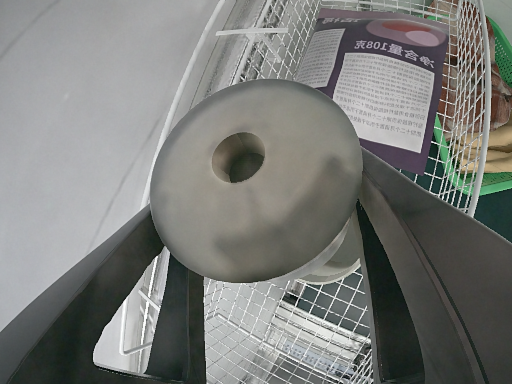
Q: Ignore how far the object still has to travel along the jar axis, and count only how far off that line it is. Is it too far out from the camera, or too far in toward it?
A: Too far out from the camera, 7.2 mm.

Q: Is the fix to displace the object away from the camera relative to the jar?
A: No

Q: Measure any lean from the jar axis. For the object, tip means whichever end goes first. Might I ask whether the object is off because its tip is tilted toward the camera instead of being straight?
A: No

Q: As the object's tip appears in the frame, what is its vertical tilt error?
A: Tip tilted down

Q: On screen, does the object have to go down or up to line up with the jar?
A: Down
